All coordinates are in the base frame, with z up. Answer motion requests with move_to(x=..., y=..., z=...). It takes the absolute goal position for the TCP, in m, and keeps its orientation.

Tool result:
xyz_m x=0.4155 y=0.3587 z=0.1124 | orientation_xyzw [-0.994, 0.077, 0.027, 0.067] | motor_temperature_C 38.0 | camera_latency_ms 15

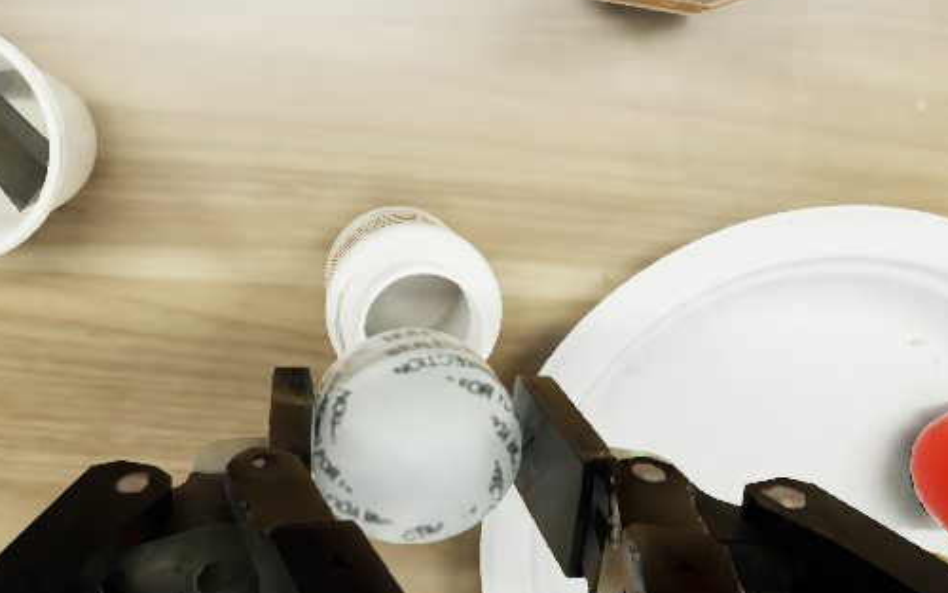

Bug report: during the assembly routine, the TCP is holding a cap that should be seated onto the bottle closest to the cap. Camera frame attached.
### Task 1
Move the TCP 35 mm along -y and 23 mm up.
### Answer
move_to(x=0.4155, y=0.3237, z=0.1354)

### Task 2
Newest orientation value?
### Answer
[-0.994, 0.077, 0.027, 0.067]
